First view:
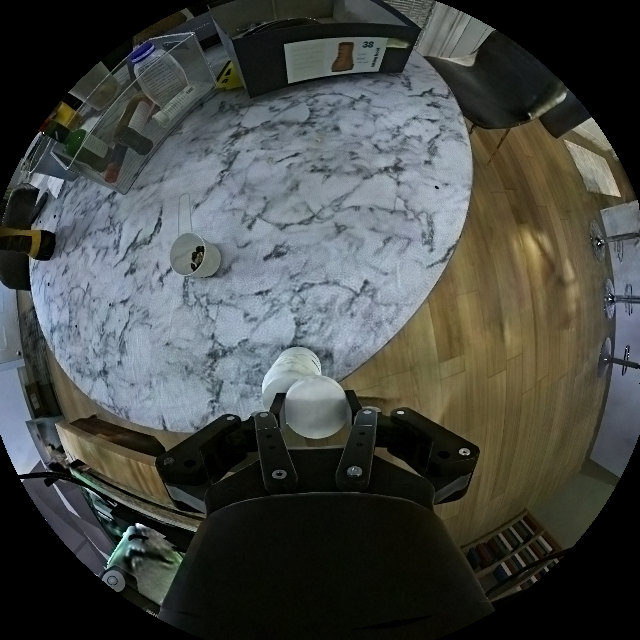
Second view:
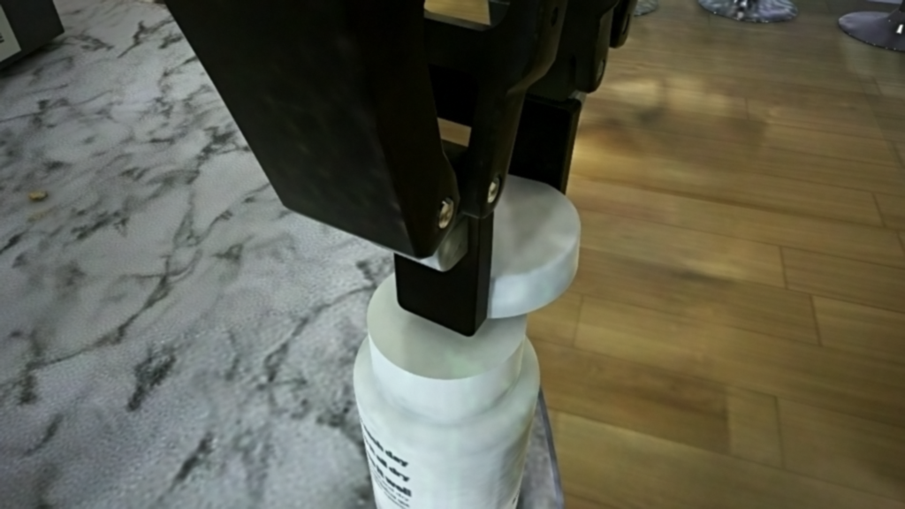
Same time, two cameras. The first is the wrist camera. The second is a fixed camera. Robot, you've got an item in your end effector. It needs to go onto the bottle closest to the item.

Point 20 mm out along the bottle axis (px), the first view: (284, 413)
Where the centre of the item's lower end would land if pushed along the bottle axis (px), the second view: (489, 264)
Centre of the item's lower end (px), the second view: (490, 257)
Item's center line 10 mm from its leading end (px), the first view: (315, 409)
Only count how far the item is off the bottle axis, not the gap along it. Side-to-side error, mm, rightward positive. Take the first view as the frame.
21.1 mm
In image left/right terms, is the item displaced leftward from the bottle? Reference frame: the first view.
No
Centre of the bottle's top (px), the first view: (288, 401)
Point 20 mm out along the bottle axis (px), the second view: (447, 254)
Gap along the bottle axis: 2.6 mm
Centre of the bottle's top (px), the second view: (447, 312)
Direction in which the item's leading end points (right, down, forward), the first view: [-0.01, 0.01, 1.00]
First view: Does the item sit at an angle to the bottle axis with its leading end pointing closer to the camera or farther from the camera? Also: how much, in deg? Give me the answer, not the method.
Farther, 5 deg
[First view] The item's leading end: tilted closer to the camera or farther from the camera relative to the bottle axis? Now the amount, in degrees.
Farther, 5 deg
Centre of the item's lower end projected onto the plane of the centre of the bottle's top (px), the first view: (316, 403)
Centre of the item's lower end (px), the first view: (316, 404)
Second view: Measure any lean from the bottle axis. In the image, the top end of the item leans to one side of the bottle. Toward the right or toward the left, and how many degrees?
Toward the left, 4°
